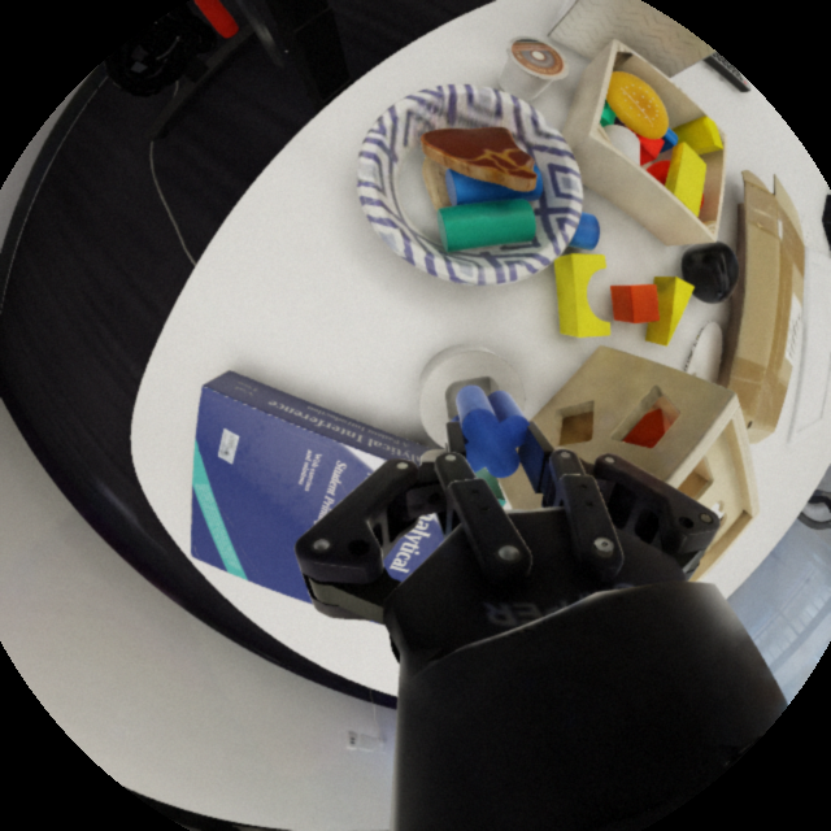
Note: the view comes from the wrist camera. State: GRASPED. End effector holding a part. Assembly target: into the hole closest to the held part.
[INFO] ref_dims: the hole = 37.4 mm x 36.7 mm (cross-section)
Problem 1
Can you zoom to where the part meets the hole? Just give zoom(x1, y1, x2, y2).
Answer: zoom(400, 330, 530, 460)
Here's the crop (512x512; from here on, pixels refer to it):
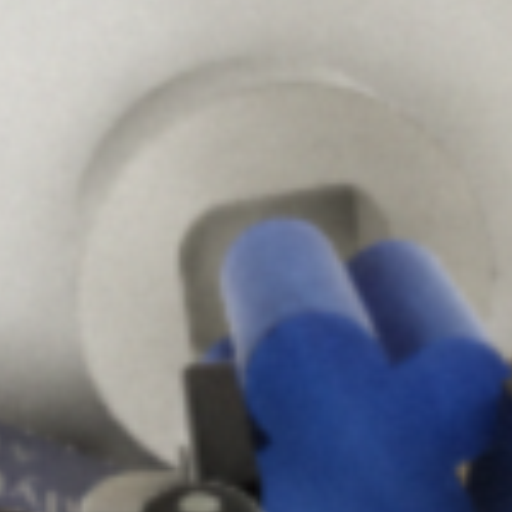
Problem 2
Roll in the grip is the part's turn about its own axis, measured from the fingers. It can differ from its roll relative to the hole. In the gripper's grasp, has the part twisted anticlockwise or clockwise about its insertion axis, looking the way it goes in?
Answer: Clockwise
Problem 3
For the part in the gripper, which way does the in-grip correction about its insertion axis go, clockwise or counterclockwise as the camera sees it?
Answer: counterclockwise
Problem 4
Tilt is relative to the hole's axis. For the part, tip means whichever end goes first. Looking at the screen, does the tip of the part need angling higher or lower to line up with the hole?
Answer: Lower
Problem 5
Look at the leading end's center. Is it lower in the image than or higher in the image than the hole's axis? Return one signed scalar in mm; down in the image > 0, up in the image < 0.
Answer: 0
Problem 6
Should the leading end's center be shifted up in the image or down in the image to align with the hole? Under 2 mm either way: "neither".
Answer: neither
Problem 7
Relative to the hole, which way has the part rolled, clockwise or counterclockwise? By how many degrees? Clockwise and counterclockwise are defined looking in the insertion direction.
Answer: 20° clockwise
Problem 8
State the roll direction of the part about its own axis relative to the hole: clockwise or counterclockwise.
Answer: clockwise
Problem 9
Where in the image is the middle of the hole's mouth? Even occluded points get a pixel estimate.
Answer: (291, 298)
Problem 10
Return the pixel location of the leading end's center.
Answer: (321, 338)
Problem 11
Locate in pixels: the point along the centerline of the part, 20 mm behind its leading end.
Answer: (341, 391)
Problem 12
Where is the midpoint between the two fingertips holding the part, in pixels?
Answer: (351, 422)
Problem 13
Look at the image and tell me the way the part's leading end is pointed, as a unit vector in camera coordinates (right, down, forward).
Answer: [0.04, -0.37, 0.93]
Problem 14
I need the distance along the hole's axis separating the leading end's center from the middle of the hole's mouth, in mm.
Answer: 21
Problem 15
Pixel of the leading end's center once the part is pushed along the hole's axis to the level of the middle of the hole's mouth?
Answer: (294, 296)
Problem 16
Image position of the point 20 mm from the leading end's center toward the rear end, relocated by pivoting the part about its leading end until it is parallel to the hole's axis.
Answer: (351, 387)
